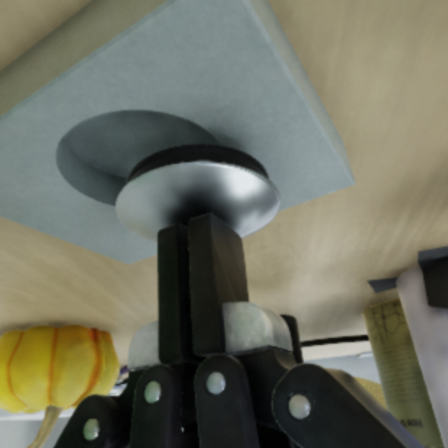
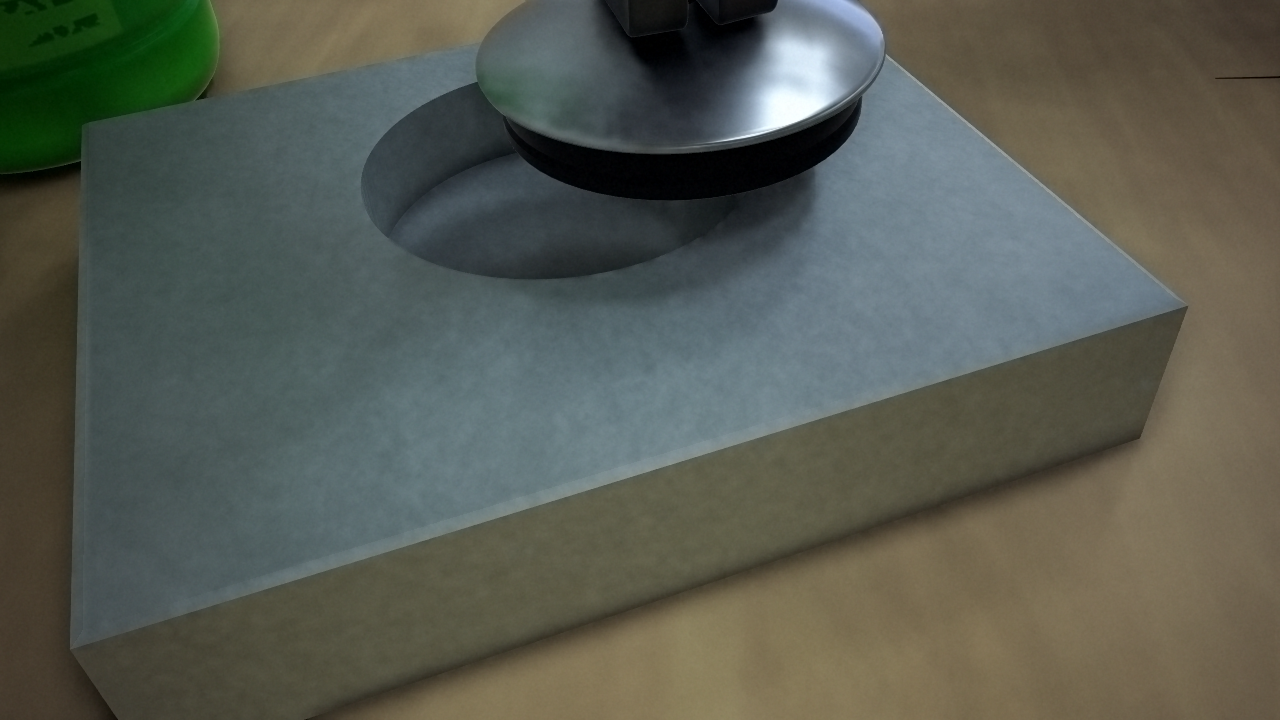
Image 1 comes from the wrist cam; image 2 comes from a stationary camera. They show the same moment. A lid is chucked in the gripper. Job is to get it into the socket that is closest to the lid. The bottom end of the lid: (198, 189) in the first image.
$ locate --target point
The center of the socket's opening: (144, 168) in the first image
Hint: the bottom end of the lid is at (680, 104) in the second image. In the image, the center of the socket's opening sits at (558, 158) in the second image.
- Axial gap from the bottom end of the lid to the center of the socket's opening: 10 mm
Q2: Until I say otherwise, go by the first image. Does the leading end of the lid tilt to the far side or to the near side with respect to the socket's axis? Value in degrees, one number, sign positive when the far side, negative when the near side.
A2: 1
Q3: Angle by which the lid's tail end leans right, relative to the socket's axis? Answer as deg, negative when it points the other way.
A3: -1
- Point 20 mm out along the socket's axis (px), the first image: (144, 222)
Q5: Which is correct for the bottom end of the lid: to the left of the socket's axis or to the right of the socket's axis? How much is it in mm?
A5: Right, 17 mm
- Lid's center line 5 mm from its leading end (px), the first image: (199, 202)
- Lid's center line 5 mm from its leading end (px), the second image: (679, 68)
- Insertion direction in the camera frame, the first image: [-0.10, -0.88, 0.47]
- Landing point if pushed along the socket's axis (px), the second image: (682, 167)
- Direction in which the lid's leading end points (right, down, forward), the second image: [0.06, 0.75, 0.66]
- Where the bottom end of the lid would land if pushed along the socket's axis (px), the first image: (197, 165)
